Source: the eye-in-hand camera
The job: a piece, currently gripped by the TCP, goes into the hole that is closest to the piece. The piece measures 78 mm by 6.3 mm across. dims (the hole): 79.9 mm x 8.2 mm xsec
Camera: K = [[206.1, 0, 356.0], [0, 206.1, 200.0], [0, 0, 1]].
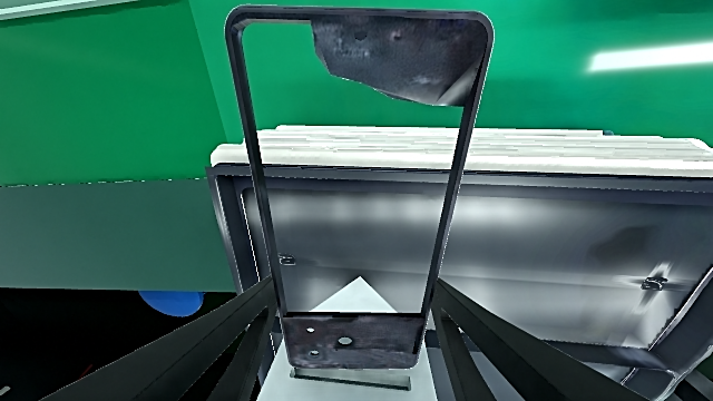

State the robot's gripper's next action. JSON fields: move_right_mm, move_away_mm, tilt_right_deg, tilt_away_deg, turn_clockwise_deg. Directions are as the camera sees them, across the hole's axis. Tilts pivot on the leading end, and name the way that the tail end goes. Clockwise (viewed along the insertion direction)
{"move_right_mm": -2.4, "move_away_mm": 2.5, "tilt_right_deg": -1, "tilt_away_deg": 3, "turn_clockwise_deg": 5}

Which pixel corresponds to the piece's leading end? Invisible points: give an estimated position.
(353, 364)

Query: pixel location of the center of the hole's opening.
(349, 376)

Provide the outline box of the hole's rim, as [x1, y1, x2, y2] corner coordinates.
[288, 363, 411, 391]

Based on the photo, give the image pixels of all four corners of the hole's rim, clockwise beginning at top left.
(293, 363), (409, 376), (411, 391), (288, 377)

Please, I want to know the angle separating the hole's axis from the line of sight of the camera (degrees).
28

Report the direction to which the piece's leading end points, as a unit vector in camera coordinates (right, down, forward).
[-0.02, 0.91, 0.41]

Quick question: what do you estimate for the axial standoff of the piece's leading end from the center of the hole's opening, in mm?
16.8

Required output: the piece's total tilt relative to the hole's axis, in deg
3
